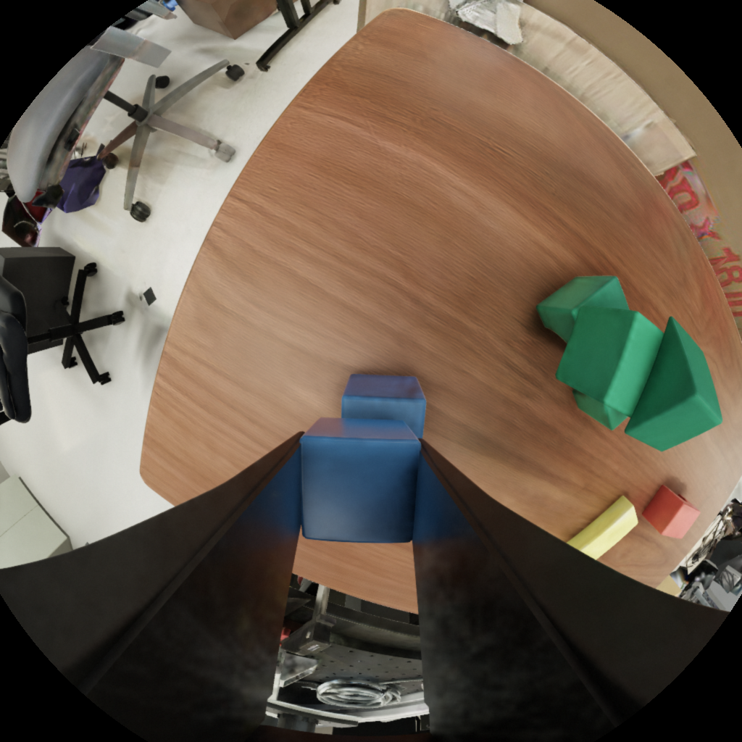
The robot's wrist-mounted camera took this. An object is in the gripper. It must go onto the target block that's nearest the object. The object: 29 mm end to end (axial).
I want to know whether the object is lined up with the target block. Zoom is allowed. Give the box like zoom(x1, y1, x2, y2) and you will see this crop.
zoom(220, 270, 570, 620)
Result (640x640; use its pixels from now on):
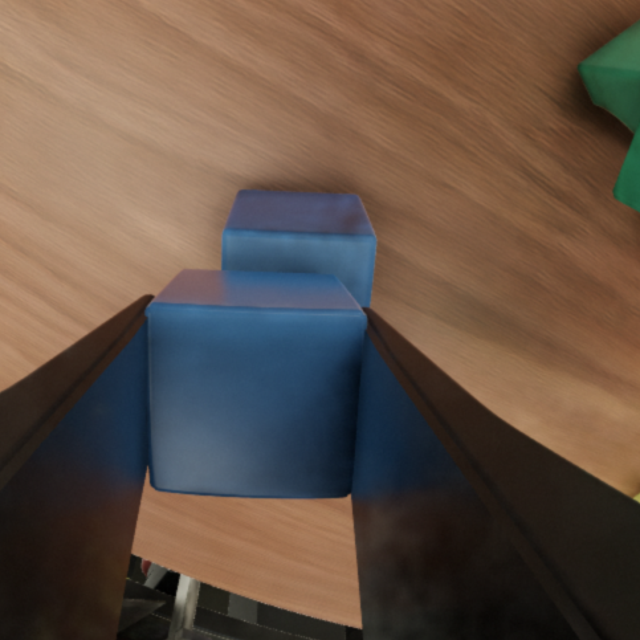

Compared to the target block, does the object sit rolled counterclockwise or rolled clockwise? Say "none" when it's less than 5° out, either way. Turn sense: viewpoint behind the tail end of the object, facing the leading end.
none

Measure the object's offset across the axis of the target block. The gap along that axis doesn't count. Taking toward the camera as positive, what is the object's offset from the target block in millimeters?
9.8 mm

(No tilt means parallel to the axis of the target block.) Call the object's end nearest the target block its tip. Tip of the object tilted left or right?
Left

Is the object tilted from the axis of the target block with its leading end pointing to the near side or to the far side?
Far side

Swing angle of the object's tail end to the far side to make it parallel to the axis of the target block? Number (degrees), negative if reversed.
+14

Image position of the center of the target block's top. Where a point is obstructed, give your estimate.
(291, 373)

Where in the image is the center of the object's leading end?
(255, 347)

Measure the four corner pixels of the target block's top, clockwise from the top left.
(220, 229), (379, 236), (346, 478), (222, 473)

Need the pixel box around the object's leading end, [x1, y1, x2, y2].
[177, 267, 338, 418]

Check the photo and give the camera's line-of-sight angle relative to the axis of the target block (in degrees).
34

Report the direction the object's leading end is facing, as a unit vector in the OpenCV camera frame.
[-0.02, 0.00, 1.00]

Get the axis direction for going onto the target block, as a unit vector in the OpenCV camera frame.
[0.03, -0.25, 0.97]

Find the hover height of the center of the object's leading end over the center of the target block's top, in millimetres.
6.4

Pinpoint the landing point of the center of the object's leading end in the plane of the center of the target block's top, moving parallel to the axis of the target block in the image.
(258, 329)

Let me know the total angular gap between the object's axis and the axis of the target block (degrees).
15
